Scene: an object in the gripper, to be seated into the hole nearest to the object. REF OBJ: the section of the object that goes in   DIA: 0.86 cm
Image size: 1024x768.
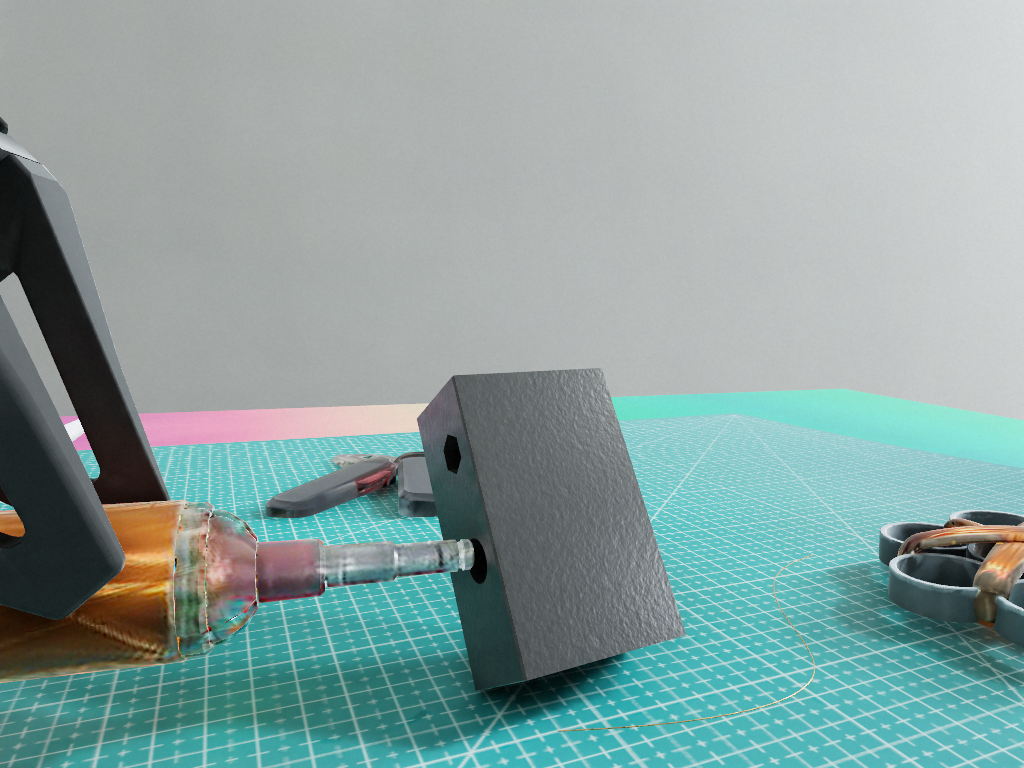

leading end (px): x=471, y=553
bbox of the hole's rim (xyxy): [467, 538, 487, 583]
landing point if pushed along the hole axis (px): x=477, y=553
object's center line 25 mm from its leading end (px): x=357, y=563
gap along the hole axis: 1.3 mm
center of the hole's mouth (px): x=476, y=561

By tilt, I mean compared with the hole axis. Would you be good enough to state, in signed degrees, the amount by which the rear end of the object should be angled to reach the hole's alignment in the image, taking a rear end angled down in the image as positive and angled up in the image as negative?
+5°

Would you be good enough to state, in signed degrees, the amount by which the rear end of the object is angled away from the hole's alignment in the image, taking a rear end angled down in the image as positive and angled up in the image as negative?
-5°

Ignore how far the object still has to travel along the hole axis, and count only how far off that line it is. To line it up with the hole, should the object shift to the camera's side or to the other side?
the other side

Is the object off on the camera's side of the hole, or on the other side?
the camera's side

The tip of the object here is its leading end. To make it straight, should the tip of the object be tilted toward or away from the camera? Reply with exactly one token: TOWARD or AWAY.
AWAY

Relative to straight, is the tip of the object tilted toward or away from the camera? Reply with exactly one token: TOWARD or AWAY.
TOWARD
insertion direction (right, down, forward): [0.87, -0.05, 0.49]
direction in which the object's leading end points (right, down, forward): [0.96, -0.02, 0.27]
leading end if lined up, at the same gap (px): x=471, y=562
